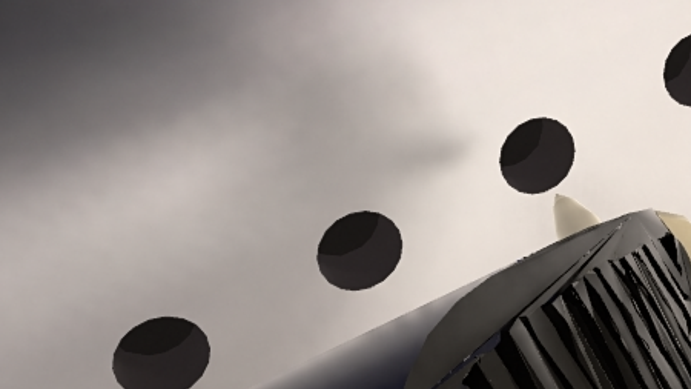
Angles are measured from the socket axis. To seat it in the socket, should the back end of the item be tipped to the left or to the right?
right
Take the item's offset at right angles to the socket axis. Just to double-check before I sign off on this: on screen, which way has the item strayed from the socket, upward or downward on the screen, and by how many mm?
Upward, 0.9 mm
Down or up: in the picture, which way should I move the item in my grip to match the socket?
down
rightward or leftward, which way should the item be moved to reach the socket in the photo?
rightward
